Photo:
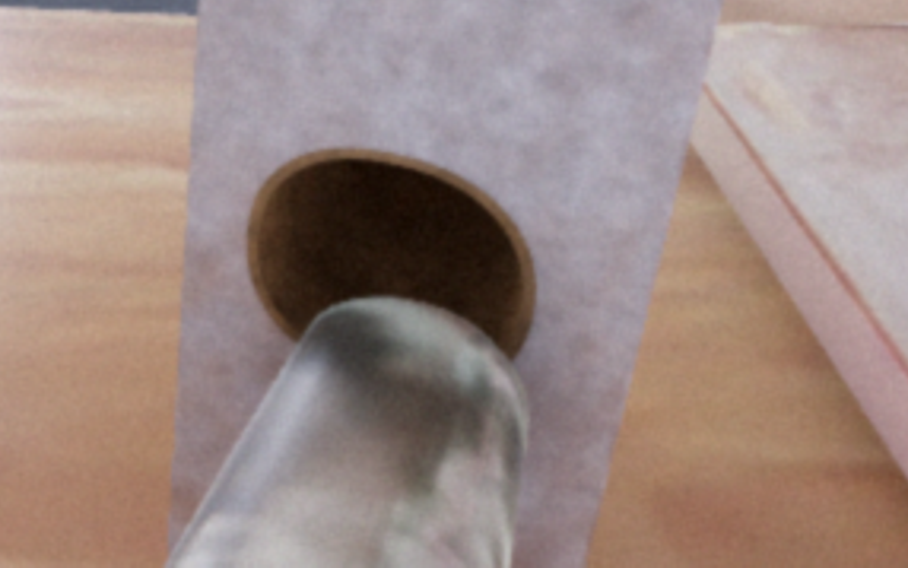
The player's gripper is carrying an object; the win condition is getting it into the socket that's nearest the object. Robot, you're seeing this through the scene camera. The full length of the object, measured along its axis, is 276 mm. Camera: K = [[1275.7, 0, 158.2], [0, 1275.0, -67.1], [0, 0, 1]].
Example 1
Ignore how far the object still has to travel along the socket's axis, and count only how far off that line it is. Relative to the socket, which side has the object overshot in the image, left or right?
Right
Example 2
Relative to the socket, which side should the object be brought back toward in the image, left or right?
Left
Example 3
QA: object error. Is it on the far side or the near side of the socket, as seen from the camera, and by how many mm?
Far side, 7.0 mm
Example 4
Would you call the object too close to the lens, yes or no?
No
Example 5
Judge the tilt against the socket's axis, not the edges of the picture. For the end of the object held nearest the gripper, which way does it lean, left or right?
left
